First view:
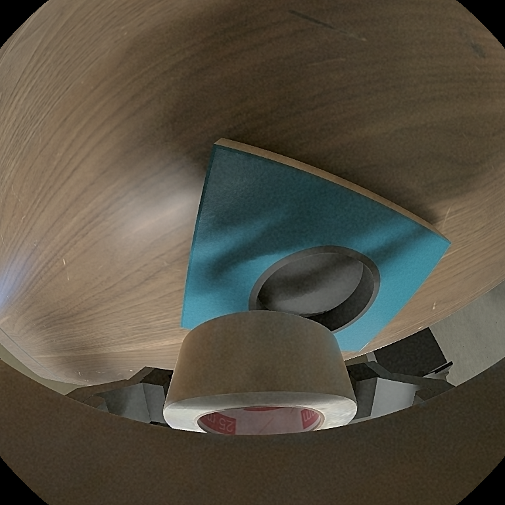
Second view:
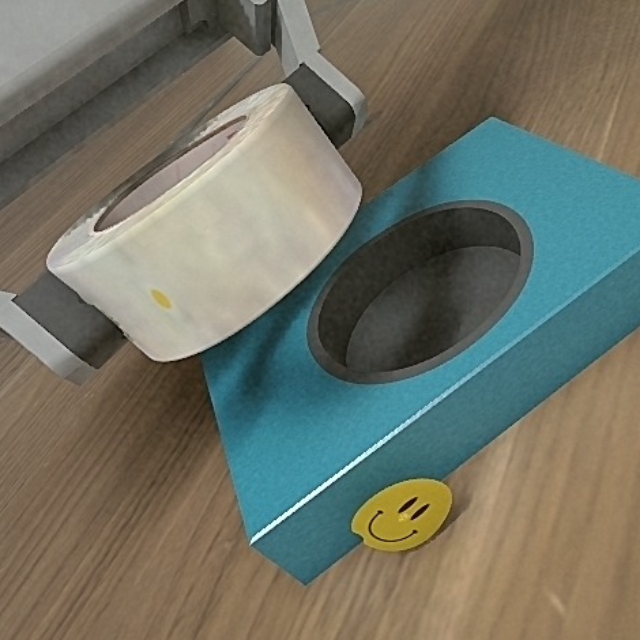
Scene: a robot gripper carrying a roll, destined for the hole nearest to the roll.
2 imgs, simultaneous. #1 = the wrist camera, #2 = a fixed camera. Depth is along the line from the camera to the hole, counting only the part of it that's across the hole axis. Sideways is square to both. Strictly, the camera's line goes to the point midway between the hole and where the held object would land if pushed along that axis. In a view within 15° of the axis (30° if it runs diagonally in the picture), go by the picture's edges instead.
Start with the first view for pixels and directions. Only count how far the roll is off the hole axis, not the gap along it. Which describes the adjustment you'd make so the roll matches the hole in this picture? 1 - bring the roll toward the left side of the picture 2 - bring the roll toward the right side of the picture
2

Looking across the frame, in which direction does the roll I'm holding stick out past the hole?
To the left.
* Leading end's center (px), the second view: x=254, y=260
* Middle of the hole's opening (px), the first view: x=317, y=303

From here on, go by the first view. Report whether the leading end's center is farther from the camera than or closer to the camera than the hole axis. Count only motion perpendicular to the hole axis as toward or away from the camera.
Closer
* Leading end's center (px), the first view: x=259, y=367

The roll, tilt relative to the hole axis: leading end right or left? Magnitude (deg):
1.3° left
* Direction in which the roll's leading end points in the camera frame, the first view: [0.00, -0.46, 0.89]
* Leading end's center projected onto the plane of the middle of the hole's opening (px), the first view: x=257, y=301

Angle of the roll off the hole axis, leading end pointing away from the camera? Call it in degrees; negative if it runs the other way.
+7.3

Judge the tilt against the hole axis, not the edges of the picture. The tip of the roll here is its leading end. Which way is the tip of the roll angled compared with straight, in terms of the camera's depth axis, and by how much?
Away from the camera, 7.3°
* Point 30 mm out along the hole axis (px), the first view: x=329, y=349
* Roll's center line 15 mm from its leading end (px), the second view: x=213, y=214
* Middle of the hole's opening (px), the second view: x=417, y=281
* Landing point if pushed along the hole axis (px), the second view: x=335, y=357
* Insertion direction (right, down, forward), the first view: [-0.01, -0.57, 0.82]
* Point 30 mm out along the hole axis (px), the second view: x=369, y=204
